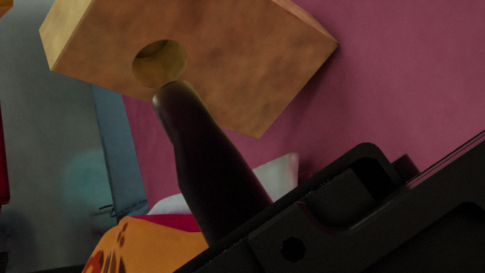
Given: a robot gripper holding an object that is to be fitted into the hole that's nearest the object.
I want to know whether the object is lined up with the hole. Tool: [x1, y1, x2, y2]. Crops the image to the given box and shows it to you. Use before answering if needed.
[70, 10, 310, 250]
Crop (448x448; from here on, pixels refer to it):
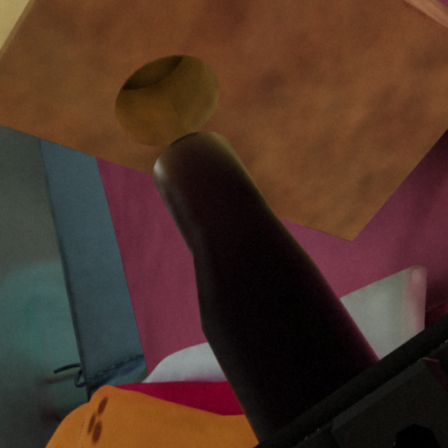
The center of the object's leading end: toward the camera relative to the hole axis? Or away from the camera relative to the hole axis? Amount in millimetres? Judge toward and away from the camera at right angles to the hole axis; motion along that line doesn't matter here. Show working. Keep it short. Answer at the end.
Leading end at [192, 163], hole at [168, 102]
Gap along the axis ≈ 20.2 mm
Pushed straight in, it lands at [162, 107]
Its miss has a component of 2.1 px away from the camera
Scale that way ≈ 3.61 px/mm
Offset = 2.1 / 3.61 = 0.6 mm
=> away, 0.6 mm
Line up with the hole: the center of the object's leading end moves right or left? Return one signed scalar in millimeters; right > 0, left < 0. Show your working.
Leading end at [192, 163], hole at [168, 102]
Gap along the axis ≈ 20.2 mm
Pushed straight in, it lands at [162, 107]
Its miss has a component of 7.2 px left
Scale that way ≈ 4.57 px/mm
Offset = 7.2 / 4.57 = 1.6 mm
=> 1.6
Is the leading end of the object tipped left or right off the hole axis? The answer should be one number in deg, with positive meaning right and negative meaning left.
0
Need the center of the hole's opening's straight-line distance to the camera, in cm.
20.7 cm
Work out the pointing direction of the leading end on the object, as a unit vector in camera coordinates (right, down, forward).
[-0.42, -0.68, 0.60]
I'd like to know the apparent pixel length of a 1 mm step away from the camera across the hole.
3.6
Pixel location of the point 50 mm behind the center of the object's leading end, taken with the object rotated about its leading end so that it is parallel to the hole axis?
[285, 341]
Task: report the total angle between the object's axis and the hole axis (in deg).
2 deg
